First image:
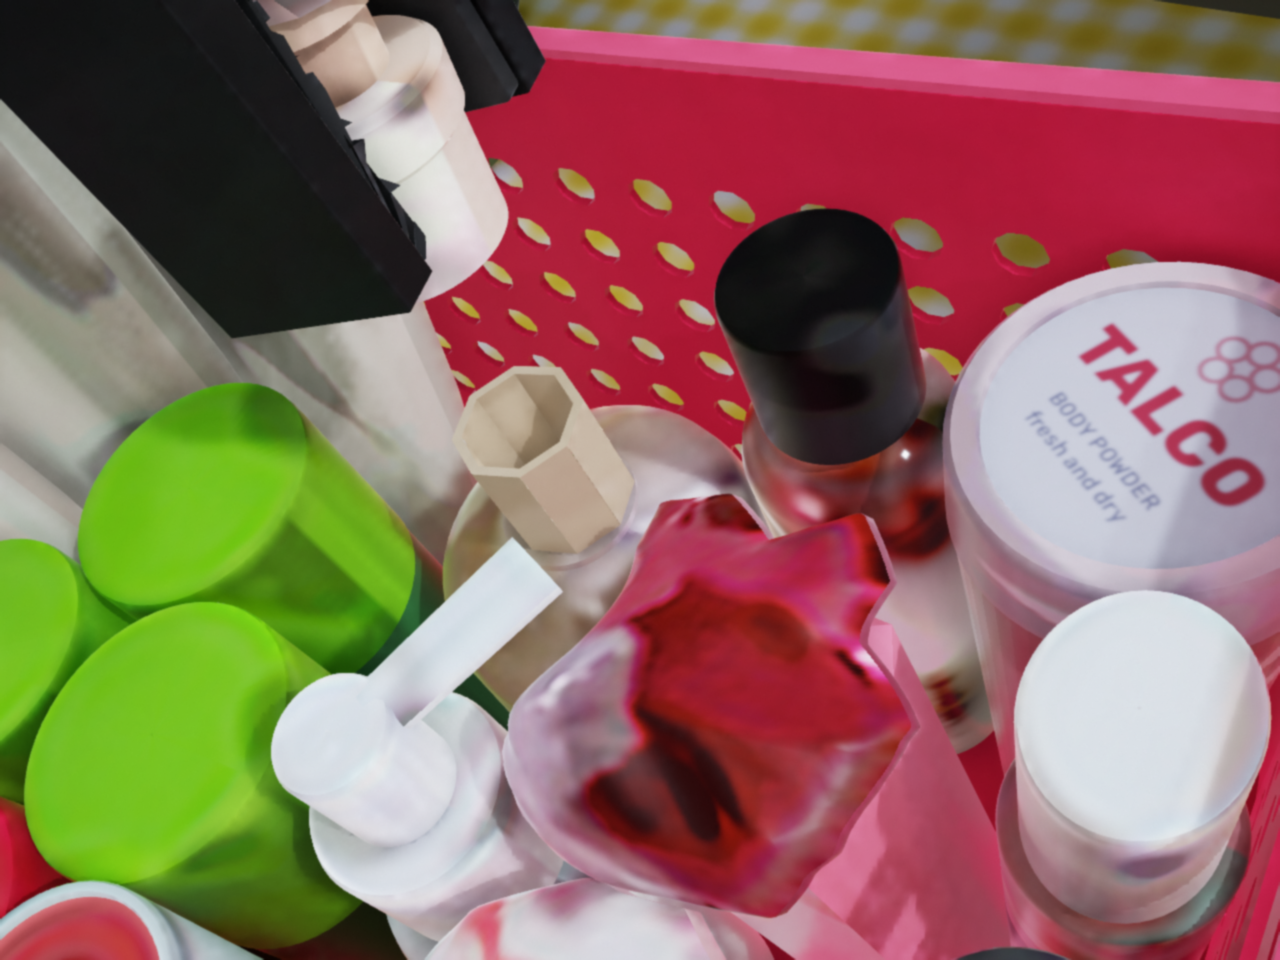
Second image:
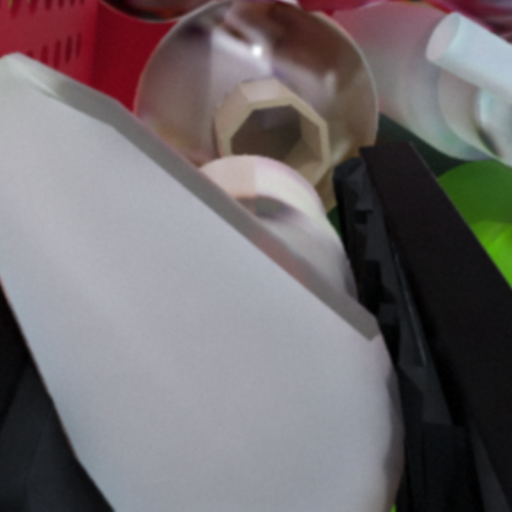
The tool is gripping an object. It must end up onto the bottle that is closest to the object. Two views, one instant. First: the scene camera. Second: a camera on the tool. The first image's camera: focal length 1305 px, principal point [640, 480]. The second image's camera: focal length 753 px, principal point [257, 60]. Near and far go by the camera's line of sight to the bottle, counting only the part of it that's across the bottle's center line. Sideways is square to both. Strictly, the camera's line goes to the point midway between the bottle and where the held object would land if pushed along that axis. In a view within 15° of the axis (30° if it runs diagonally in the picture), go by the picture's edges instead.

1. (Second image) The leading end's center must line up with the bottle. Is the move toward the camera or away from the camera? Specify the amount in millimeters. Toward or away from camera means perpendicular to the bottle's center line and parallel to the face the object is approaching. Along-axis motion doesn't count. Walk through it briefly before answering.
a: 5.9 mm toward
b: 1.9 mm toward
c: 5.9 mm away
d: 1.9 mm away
The second image: leading end at [244, 237], bottle at [276, 150]
The first image: leading end at [423, 241], bottle at [517, 419]
Let g be the gap along the axis, d the offset away from the second image's camera, and s the offset to the right in the second image
s ≈ -10.0 mm
In the second image it looks 7.9 mm out along the axis: 0.27 g + 0.95 d + 0.13 s = 7.9
In the first image it looks 25.7 mm out along the axis: 0.69 g + 0.36 d - 0.62 s = 25.7
Solving: g = 27.2 mm, d = 1.9 mm
So: b
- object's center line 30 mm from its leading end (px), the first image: [307, 43]
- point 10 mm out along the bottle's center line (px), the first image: [487, 377]
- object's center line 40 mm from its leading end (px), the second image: [252, 407]
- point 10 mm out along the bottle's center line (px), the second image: [285, 164]
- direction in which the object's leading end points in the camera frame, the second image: [-0.03, -0.13, 0.99]
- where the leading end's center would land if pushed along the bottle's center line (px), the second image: [228, 183]
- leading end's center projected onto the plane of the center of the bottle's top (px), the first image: [509, 367]
